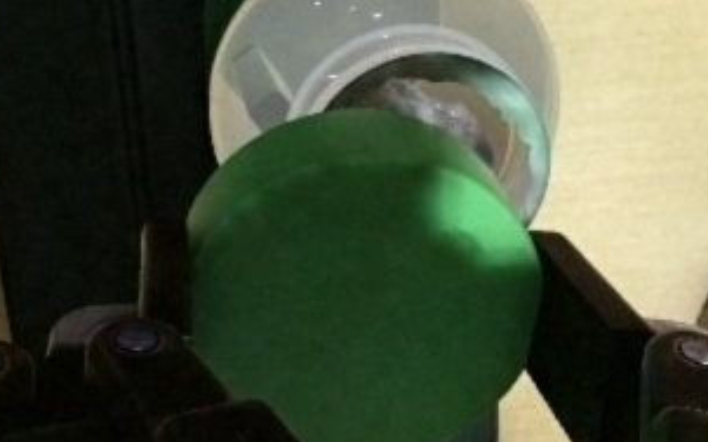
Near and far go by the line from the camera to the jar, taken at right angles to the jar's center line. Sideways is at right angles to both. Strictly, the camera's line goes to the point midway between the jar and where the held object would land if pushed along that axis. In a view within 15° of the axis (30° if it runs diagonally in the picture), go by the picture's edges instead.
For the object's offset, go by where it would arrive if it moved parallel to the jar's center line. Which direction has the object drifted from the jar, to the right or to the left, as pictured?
It has drifted to the left.

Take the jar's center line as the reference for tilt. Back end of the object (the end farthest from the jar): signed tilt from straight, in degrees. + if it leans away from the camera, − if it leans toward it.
4°

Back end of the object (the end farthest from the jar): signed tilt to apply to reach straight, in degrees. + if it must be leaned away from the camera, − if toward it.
-4°

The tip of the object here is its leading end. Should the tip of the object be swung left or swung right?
It should be swung left.

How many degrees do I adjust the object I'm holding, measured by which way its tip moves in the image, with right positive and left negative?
-2°

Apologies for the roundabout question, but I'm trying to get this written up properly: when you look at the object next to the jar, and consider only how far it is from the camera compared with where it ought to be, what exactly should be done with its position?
Move it closer to the camera
